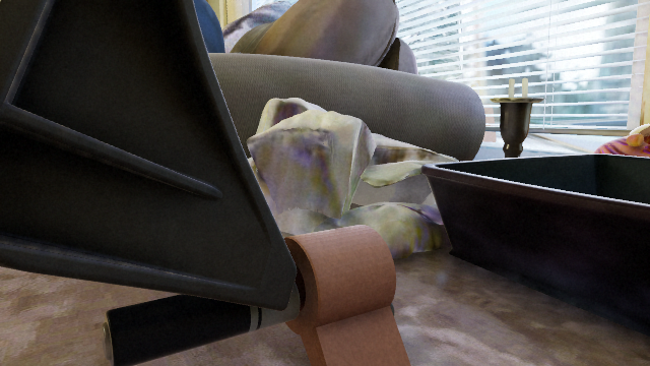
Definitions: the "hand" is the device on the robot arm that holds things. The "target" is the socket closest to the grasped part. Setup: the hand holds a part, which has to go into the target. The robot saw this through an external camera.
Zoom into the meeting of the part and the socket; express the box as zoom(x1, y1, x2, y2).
zoom(110, 66, 410, 366)
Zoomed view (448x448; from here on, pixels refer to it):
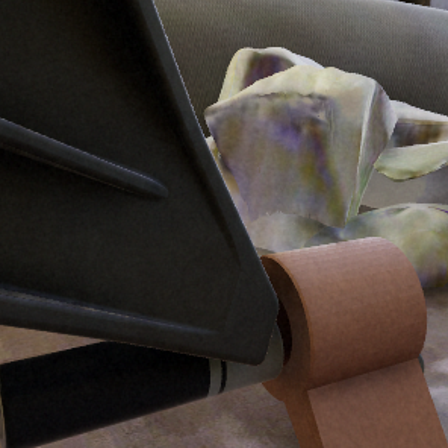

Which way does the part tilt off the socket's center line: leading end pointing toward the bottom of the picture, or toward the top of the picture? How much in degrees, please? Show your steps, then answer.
Leading end at (272, 340)
30 mm back along its center line: (121, 379)
If it were straight, that would be at (121, 377)
The difference has a component of 1.8 px toward the bottom of the picture
At about 5.92 px/mm, that's 1.8 / 5.92 = 0.3 mm
Its tail end leans asin(0.3 / 30) = 1° that way, so its leading end points toward the top of the picture
Final answer: up, 1°

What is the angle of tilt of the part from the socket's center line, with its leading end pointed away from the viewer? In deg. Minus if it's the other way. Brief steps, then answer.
Leading end at (272, 340)
30 mm back along its center line: (121, 379)
If it were straight, that would be at (121, 377)
The difference has a component of 0.2 px away from the viewer
At about 1.51 px/mm, that's 0.2 / 1.51 = 0.1 mm
Its tail end leans asin(0.1 / 30) = 0° that way
Final answer: 0

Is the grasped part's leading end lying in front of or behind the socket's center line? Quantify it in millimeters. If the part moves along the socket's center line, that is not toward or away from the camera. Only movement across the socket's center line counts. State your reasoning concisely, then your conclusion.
Leading end at (272, 340), socket at (272, 328)
Gap along the axis ≈ 1.2 mm
Pushed straight in, it lands at (277, 339)
Its miss has a component of 2.8 px toward the viewer
Scale that way ≈ 2.27 px/mm
Offset = 2.8 / 2.27 = 1.2 mm
Final answer: in front, 1.2 mm
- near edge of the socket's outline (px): (290, 324)
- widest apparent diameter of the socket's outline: 79 px
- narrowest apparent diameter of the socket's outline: 35 px
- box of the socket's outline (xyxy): [254, 290, 292, 367]
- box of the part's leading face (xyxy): [255, 305, 290, 376]
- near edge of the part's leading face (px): (288, 337)
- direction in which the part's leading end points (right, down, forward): [0.84, -0.09, 0.54]
